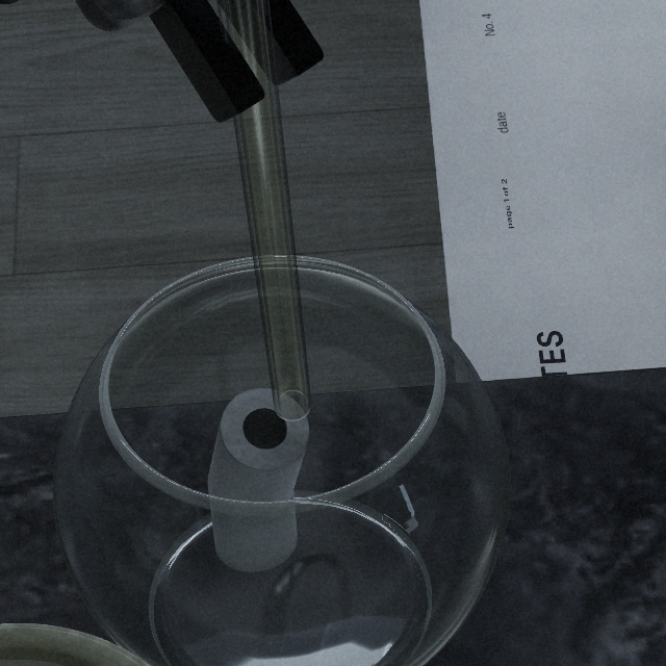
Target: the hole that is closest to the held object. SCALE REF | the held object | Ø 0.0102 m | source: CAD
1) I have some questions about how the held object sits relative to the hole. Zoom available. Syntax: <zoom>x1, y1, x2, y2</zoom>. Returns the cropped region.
<zoom>210, 330, 380, 500</zoom>
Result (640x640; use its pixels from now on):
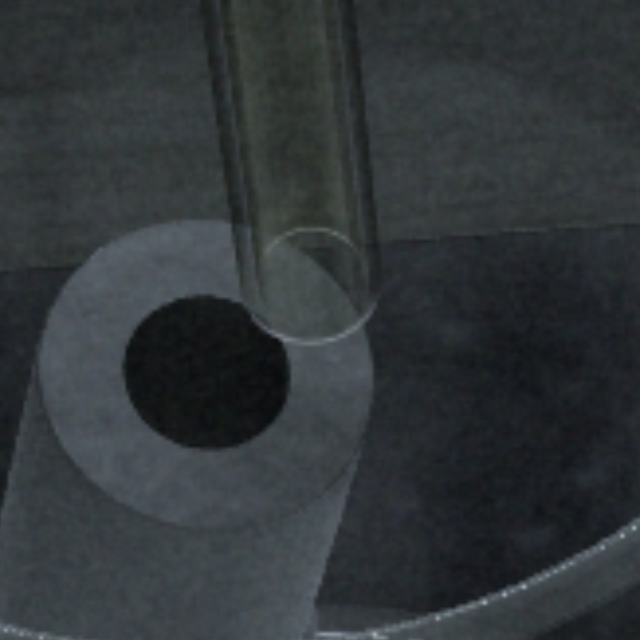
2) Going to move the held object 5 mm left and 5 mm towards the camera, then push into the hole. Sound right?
No. Tilt the held object's rear end 9° right, pivoting on its leading end. Then make that move, and guide it straight in.
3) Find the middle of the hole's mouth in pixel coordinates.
(206,372)
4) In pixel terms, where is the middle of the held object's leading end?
(311,280)
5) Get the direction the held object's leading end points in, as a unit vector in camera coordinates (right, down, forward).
[0.04, 0.44, 0.90]
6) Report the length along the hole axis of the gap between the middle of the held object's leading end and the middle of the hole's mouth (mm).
9 mm
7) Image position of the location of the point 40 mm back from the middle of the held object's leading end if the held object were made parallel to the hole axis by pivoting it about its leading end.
(379,41)
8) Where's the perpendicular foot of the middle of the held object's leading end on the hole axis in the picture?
(219,323)
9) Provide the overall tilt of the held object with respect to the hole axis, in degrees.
10°
